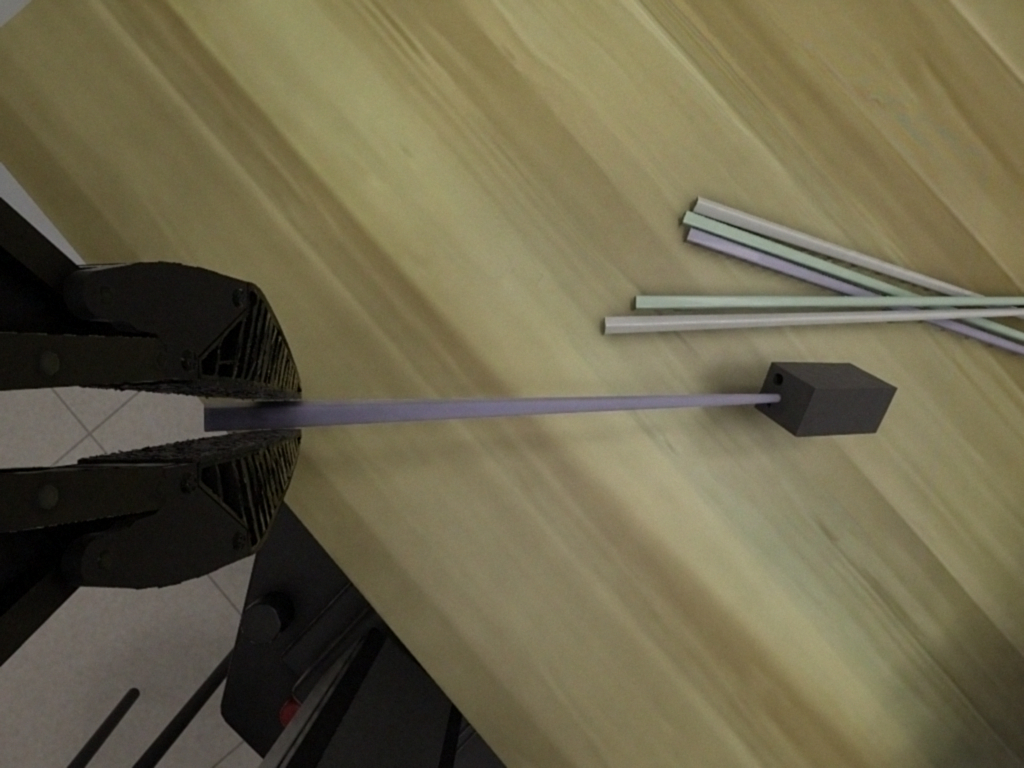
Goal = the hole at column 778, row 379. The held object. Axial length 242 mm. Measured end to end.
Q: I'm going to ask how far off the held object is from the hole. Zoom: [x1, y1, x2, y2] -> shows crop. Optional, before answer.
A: [700, 340, 800, 440]
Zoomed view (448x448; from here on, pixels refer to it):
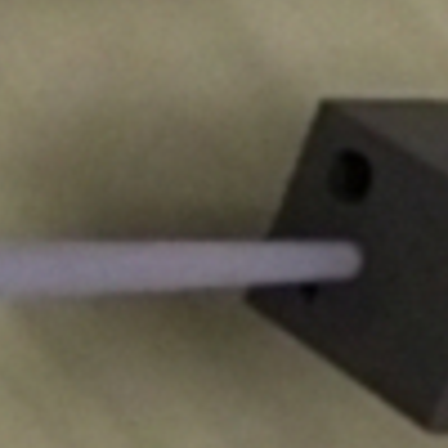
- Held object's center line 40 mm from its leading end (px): [63, 269]
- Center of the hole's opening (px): [349, 177]
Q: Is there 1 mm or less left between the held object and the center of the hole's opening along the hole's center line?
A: Yes
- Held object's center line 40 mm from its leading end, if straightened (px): [48, 264]
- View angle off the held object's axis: 41°
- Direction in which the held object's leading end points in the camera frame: [0.90, -0.01, 0.44]
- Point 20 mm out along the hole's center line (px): [203, 177]
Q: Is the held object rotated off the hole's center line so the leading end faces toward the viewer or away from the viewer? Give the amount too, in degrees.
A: Away, 3°
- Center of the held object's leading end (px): [349, 259]
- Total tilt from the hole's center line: 3°
